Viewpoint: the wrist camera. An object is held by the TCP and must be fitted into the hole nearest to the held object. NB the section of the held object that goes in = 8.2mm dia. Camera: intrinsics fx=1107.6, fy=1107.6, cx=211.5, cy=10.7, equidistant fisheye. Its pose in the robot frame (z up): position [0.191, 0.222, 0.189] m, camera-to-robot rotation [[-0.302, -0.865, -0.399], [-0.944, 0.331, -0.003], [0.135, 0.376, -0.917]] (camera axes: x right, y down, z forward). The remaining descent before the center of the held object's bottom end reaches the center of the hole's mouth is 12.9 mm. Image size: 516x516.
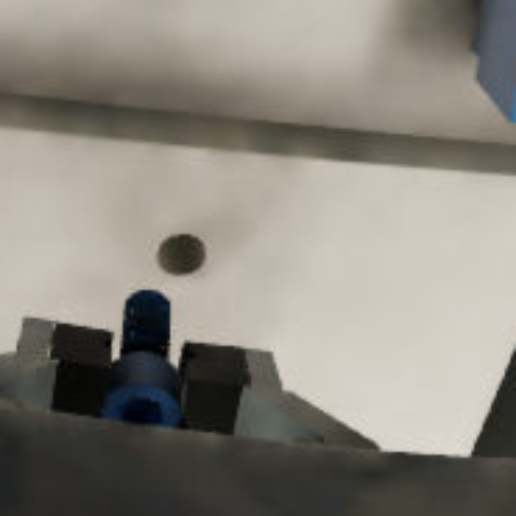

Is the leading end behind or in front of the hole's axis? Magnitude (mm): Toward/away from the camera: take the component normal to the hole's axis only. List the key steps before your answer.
Leading end at (147, 306), hole at (181, 255)
Gap along the axis ≈ 12.9 mm
Pushed straight in, it lands at (141, 264)
Its miss has a component of 2.1 px away from the viewer
Scale that way ≈ 4.37 px/mm
Offset = 2.1 / 4.37 = 0.5 mm
Final answer: 0.5 mm behind

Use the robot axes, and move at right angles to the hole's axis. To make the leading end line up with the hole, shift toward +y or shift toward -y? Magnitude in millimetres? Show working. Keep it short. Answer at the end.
Move to the right ≈ 7.6 mm, along [-0.20, -0.98, 0.00]
Move away from the viewer ≈ -0.5 mm, along [-0.98, 0.20, 0.00]
y: 7.6 × -0.98 + -0.5 × 0.2 = -7.5 mm
Final answer: 7.5 mm -y

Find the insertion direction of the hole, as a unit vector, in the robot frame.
[0.00, 0.00, -1.00]

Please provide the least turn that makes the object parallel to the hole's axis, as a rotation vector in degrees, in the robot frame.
[7, -3, 0]

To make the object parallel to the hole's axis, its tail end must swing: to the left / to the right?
right

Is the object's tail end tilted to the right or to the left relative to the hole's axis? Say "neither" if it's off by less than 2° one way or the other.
left

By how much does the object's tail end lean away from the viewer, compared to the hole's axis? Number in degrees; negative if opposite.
-1

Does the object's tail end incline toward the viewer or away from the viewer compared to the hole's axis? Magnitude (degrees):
1° toward
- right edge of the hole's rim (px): (206, 251)
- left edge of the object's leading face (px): (124, 308)
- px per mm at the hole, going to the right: 5.4
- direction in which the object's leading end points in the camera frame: [0.00, -0.37, 0.93]
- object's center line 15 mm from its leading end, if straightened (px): (155, 360)
